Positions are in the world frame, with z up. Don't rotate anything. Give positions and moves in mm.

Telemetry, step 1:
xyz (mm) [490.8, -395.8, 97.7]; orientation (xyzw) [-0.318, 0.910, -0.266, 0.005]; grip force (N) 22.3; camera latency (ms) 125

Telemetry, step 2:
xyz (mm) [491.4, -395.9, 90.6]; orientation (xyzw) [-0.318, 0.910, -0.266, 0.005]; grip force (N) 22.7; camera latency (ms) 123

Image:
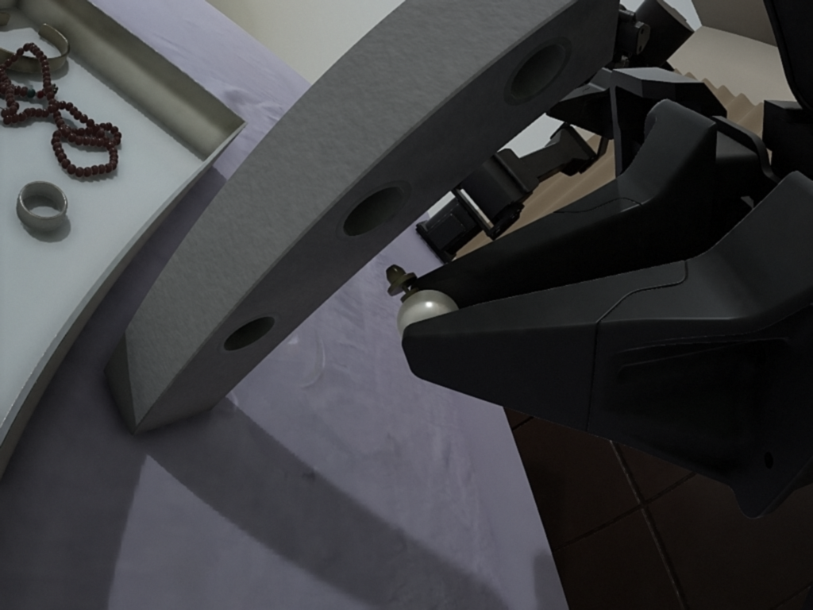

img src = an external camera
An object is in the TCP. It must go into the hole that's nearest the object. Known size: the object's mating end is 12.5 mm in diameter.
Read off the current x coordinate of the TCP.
491.4 mm

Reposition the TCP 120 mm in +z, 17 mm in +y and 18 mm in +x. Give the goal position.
[509.4, -378.9, 210.6]

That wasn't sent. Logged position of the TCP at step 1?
[490.8, -395.8, 97.7]
